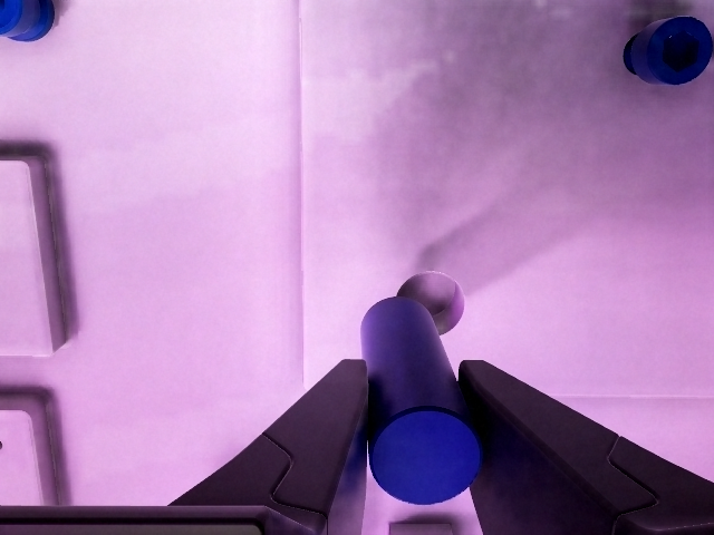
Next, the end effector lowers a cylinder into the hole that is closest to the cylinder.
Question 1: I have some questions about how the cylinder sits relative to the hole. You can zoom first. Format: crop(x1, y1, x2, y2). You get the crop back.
crop(250, 190, 590, 530)
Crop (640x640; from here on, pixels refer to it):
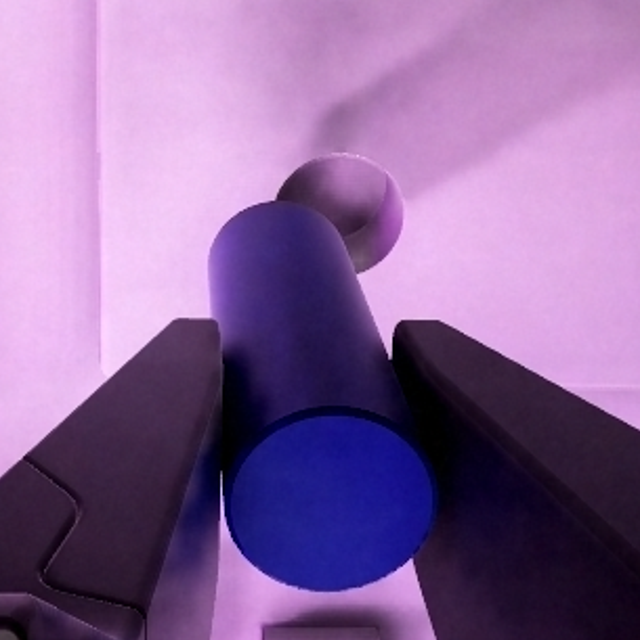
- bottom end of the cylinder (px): (277, 265)
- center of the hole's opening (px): (338, 216)
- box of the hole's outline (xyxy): [273, 154, 403, 277]
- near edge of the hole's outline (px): (322, 156)
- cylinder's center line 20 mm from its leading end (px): (291, 340)
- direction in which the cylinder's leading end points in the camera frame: [-0.01, -0.27, 0.96]
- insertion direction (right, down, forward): [-0.01, -0.28, 0.96]
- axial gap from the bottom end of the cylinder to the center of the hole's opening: 17 mm
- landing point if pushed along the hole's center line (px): (267, 216)
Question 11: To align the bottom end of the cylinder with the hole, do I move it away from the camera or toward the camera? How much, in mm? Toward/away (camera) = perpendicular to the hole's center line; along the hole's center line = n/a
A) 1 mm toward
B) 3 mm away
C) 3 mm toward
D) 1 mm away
B
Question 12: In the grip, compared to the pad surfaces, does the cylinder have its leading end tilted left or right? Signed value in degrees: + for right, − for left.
0
